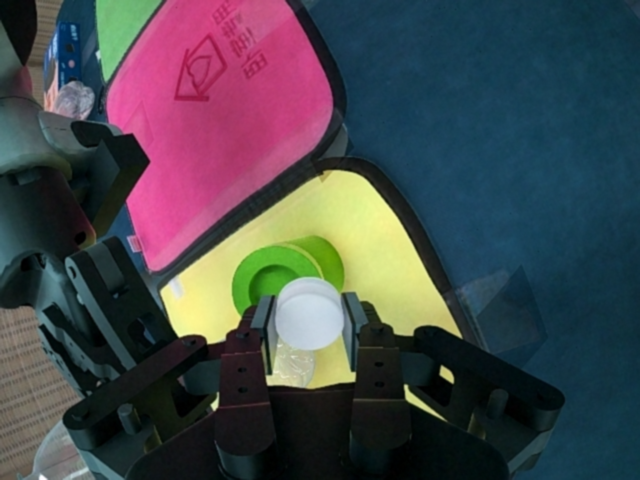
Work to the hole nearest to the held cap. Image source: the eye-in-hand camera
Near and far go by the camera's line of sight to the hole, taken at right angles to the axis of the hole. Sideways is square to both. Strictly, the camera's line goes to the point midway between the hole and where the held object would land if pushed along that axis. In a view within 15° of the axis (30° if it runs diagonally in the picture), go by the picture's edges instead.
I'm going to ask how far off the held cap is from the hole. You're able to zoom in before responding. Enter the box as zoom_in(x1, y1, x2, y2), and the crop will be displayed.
zoom_in(170, 200, 370, 400)
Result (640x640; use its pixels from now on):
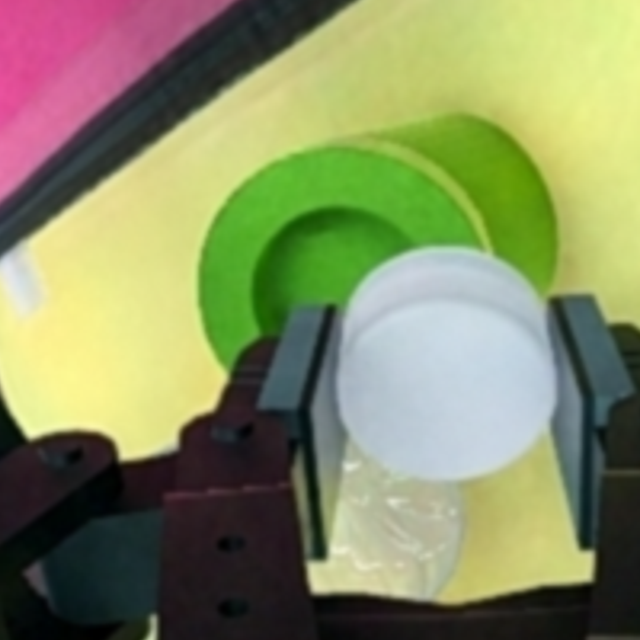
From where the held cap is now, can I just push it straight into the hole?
No. Swing the held cap's back end 10 deg to the left and 12 deg toward the viewer, pivoting on its leading end. Shift the held cap 18 mm to the left and 9 mm away from the viewer. Then push it straight in.
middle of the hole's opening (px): (341, 297)
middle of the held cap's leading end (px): (444, 337)
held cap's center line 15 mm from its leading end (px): (446, 391)
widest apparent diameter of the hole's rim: 186 px
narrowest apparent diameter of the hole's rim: 176 px
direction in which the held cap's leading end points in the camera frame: [-0.05, -0.34, 0.94]
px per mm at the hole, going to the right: 5.5
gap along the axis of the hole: 25 mm
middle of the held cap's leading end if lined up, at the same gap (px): (316, 336)
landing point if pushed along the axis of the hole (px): (453, 297)
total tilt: 16 deg
